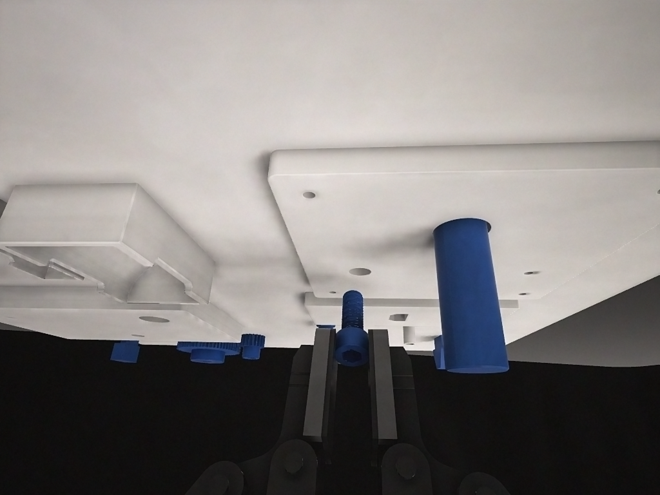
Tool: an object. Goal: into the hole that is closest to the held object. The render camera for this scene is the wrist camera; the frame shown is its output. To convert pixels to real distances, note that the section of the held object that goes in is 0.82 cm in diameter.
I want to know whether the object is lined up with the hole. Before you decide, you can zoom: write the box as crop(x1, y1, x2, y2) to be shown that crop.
crop(280, 250, 440, 410)
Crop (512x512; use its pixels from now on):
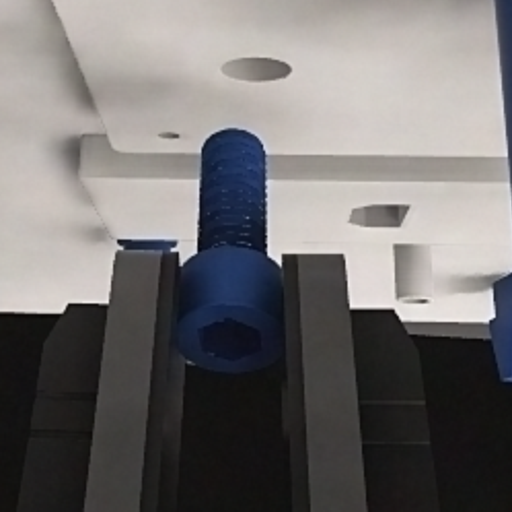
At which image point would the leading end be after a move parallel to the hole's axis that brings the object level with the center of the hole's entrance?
[234, 75]
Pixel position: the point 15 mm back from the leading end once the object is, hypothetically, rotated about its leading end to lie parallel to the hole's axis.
[232, 269]
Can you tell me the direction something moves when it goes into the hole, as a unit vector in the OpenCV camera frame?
[0.03, -0.91, 0.40]
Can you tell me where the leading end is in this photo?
[233, 151]
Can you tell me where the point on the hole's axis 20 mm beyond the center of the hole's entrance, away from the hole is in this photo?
[255, 223]
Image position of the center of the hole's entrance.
[255, 70]
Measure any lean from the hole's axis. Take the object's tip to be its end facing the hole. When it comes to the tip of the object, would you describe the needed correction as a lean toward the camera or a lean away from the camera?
Toward
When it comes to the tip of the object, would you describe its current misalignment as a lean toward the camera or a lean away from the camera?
Away
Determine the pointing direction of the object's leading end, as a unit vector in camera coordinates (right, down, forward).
[0.06, -0.63, 0.78]
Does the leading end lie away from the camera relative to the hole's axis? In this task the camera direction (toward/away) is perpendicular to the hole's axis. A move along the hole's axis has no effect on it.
yes
